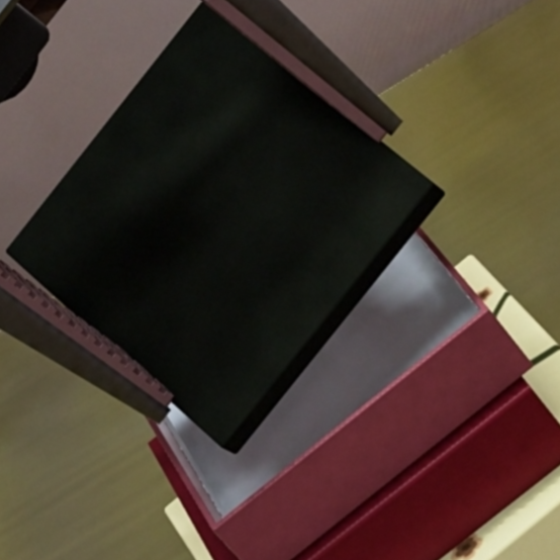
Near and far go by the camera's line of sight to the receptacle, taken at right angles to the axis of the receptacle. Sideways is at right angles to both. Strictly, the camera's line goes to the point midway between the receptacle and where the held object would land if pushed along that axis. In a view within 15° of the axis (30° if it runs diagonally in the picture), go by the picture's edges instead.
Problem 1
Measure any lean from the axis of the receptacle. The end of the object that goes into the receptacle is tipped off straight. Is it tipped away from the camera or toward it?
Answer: away

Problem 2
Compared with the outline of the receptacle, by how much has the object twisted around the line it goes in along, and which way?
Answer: Anticlockwise, 9°.

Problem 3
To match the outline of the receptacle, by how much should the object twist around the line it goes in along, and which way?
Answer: Clockwise, 9°.

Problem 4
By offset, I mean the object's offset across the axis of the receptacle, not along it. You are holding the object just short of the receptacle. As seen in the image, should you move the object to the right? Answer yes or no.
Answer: No

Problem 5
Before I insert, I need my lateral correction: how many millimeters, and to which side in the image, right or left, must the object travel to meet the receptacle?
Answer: 5.0 mm, left
